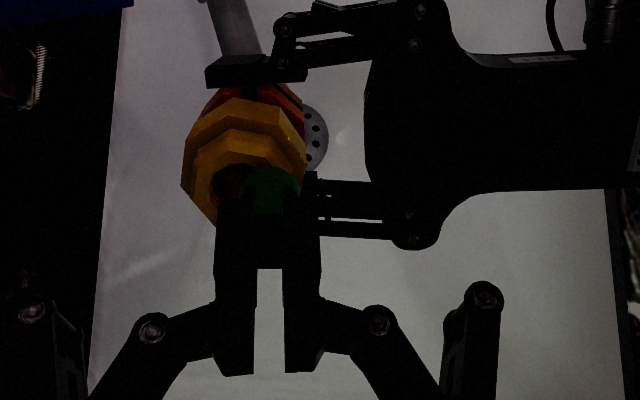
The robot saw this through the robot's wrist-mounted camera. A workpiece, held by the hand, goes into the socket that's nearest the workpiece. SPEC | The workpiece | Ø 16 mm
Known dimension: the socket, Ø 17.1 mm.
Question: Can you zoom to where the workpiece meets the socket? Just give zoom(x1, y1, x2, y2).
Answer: zoom(160, 100, 380, 320)
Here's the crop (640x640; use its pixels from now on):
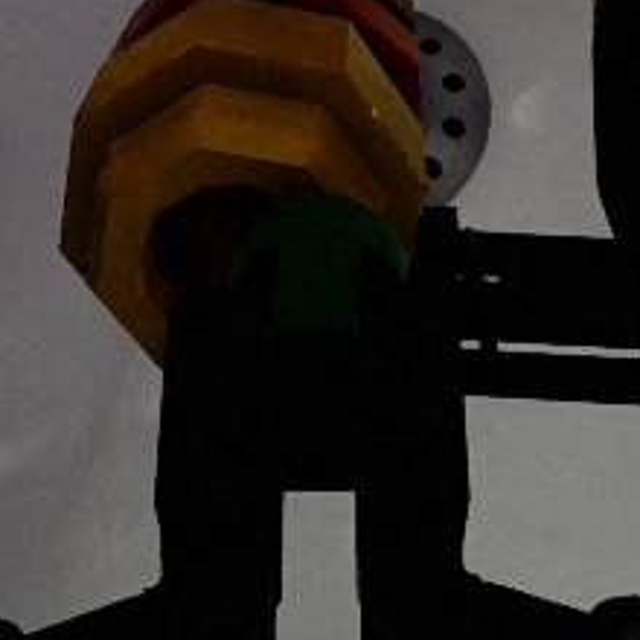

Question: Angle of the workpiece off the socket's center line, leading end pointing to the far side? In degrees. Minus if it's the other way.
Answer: 1

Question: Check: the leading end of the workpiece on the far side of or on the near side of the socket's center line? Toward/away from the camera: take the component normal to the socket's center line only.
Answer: Near side

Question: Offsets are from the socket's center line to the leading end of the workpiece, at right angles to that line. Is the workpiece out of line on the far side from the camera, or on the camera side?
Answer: On the camera side, 2.7 mm.

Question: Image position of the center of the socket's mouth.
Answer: (232, 272)

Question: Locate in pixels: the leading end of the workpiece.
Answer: (321, 260)

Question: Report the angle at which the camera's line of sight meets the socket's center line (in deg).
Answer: 28°

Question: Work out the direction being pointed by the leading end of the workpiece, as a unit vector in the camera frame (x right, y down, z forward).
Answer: [-0.08, -0.46, 0.88]

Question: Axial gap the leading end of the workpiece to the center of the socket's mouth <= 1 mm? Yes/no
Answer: Yes

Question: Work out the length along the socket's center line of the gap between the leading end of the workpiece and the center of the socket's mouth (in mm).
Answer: 0.3 mm

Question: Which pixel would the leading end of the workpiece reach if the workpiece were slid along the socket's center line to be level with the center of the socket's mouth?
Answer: (321, 259)

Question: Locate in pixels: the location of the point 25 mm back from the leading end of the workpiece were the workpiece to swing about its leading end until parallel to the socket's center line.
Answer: (311, 401)
